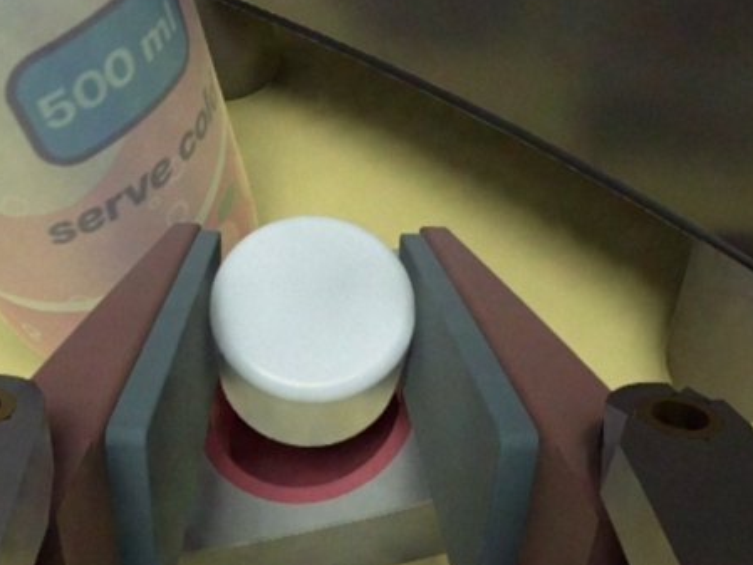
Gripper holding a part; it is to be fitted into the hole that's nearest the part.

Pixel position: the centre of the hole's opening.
(304, 397)
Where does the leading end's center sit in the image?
(309, 358)
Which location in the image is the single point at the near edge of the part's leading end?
(334, 443)
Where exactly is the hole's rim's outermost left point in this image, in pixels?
(212, 427)
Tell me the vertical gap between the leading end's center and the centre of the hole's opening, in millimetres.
11.6
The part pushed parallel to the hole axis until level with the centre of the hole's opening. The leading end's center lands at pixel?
(320, 396)
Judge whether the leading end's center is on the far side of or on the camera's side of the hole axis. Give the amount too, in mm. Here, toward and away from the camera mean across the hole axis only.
0.8 mm to the camera's side
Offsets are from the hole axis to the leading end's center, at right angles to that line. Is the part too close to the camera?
Yes.
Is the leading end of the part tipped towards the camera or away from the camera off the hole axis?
Away
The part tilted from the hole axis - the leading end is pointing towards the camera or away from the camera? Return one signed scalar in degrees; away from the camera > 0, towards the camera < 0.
+13
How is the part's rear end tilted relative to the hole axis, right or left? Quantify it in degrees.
7° right
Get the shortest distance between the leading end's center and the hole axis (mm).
2.7
